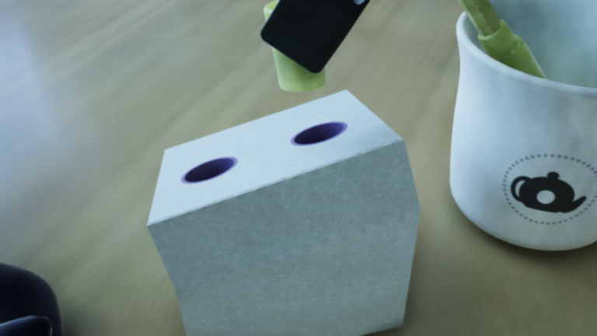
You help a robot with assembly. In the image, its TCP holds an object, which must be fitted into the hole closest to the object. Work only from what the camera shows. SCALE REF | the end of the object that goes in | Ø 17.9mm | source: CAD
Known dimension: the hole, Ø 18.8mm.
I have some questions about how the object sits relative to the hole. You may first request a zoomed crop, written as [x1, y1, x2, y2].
[240, 30, 390, 180]
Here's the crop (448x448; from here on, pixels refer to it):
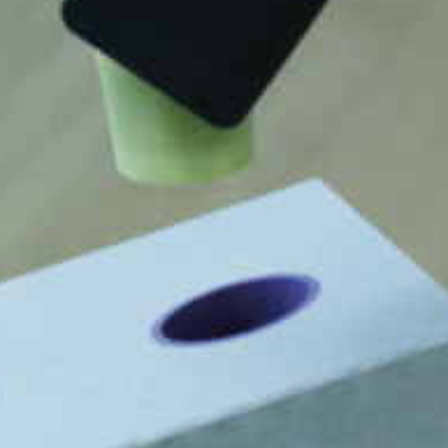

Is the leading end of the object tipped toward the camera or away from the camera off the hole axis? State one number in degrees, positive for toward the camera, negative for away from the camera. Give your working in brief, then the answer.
If it were straight, the object would be seen about 77° from end-on
It's seen about 69° from end-on
Its tail end leans 77 - 69 = 8° toward the camera, so its leading end points away from the camera
Answer: -8

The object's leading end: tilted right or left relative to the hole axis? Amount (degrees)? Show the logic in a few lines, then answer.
Leading end at (188, 157)
10 mm back along its center line: (177, 70)
If it were straight, that would be at (162, 70)
The difference has a component of 14.6 px right
At about 9.26 px/mm, that's 14.6 / 9.26 = 1.6 mm
Its tail end leans asin(1.6 / 10) = 9° that way, so its leading end points left
Answer: Left, 9°

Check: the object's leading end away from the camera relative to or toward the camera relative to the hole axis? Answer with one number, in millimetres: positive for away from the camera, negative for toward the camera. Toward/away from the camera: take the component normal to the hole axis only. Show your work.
Leading end at (188, 157), hole at (235, 308)
Gap along the axis ≈ 22.1 mm
Pushed straight in, it lands at (242, 339)
Its miss has a component of 31.2 px toward the camera
Scale that way ≈ 2.72 px/mm
Offset = 31.2 / 2.72 = 11.5 mm
Answer: -11.5

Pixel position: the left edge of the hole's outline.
(160, 331)

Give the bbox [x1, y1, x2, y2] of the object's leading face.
[117, 130, 259, 186]

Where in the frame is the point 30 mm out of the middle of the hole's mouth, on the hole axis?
(164, 70)

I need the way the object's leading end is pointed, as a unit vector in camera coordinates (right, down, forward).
[0.12, 0.86, 0.50]

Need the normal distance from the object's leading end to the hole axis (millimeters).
11.5 mm

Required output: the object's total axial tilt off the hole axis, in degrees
13°
